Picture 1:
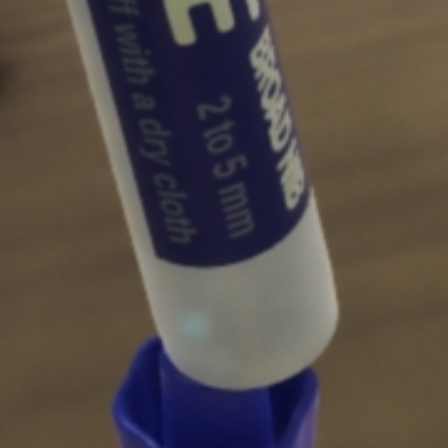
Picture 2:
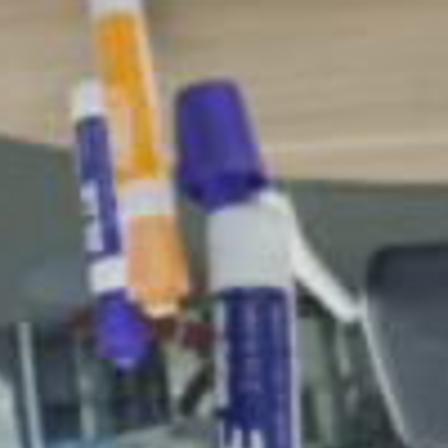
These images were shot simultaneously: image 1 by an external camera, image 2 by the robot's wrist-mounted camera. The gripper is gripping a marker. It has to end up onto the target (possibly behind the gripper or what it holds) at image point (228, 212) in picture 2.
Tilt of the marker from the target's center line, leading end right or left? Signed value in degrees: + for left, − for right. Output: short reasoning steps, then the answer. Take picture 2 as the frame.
Leading end at x=248, y=218
30 mm back along its center line: x=253, y=356
If it were straight, that would be at x=271, y=355
The difference has a component of 17.8 px left
At about 4.89 px/mm, that's 17.8 / 4.89 = 3.6 mm
Its back end leans asin(3.6 / 30) = 7° that way, so its leading end points right
Final answer: -7

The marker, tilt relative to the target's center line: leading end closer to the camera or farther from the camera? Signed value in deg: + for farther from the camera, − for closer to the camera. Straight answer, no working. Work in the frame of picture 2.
2

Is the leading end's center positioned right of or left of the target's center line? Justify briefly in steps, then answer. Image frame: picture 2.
Leading end at x=248, y=218, target at x=228, y=212
Gap along the axis ≈ 2.2 mm
Pushed straight on, it lands at x=246, y=209
Its miss has a component of 19.0 px right
Scale that way ≈ 4.69 px/mm
Offset = 19.0 / 4.69 = 4.1 mm
Final answer: right

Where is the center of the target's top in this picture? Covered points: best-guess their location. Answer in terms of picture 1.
x=211, y=352

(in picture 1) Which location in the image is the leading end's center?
x=250, y=323

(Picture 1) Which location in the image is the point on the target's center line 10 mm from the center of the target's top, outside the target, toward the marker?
x=206, y=279

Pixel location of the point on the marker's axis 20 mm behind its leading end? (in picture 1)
x=213, y=179

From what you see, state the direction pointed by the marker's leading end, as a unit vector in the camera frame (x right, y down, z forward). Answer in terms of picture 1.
[0.18, 0.68, 0.71]

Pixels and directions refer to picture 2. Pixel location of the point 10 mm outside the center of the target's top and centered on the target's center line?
x=235, y=255

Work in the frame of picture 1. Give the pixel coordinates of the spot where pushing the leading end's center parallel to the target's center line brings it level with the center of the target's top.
x=251, y=339

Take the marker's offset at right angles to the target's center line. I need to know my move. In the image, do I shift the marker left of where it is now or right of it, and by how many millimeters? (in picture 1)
Left of it, 3.8 mm

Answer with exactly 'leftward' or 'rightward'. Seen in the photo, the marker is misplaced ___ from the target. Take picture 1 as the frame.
rightward
